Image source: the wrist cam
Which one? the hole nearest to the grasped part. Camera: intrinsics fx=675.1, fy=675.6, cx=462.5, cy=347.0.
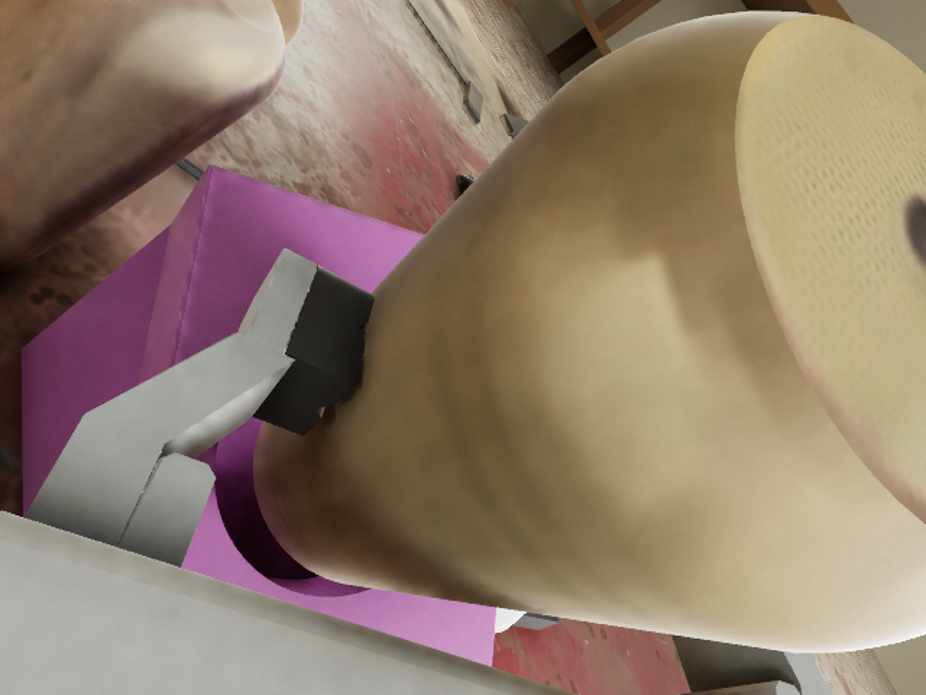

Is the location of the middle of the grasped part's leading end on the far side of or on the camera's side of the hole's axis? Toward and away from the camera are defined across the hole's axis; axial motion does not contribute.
far side
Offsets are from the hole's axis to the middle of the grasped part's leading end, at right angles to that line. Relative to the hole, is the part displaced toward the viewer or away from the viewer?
Away from the viewer
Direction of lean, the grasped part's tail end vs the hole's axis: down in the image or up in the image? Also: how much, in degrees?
up, 8.1°
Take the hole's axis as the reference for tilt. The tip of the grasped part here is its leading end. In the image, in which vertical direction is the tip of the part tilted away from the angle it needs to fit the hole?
Down
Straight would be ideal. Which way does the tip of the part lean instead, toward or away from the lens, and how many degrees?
Away from the lens, 4.0°
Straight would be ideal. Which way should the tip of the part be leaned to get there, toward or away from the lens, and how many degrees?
Toward the lens, 4.0°
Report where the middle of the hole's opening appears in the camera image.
(344, 466)
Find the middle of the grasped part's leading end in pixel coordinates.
(368, 466)
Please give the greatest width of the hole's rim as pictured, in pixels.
254 px
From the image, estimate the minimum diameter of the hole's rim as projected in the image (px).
235 px
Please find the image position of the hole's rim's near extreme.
(214, 462)
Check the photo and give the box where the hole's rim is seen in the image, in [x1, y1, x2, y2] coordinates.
[214, 343, 450, 596]
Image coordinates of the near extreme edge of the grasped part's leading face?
(251, 463)
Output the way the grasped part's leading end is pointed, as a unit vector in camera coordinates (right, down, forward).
[-0.48, 0.28, 0.83]
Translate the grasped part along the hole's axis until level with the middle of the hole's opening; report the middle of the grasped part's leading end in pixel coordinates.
(357, 465)
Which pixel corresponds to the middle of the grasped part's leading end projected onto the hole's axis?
(355, 467)
